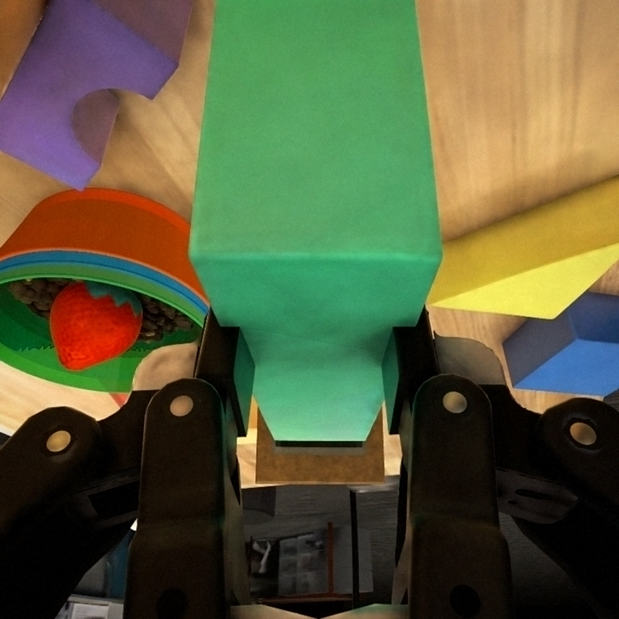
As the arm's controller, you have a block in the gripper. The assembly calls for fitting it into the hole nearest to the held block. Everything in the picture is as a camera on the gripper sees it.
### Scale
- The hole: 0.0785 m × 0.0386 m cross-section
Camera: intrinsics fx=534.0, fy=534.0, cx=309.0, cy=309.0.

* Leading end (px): (319, 351)
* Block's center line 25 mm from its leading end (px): (318, 330)
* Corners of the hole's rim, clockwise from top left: (277, 279), (358, 279), (362, 447), (274, 447)
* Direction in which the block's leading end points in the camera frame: [0.02, 0.40, 0.92]
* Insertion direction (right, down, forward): [0.01, 0.28, 0.96]
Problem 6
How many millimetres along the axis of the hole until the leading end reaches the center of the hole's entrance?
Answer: Hard to tell when looking along the axis: probably 0 to 24 mm. A look from the side would help.
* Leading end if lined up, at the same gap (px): (318, 351)
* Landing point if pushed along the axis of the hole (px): (319, 359)
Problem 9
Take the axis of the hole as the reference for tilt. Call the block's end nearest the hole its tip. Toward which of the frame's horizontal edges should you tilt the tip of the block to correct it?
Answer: Toward the top edge
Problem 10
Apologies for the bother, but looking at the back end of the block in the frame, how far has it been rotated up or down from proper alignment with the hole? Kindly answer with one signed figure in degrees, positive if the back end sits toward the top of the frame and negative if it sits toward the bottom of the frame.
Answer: +7.1°
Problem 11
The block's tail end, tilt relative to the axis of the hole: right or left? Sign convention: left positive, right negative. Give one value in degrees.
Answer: 0.7
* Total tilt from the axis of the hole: 7.2 degrees
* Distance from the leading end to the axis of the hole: 0.5 mm
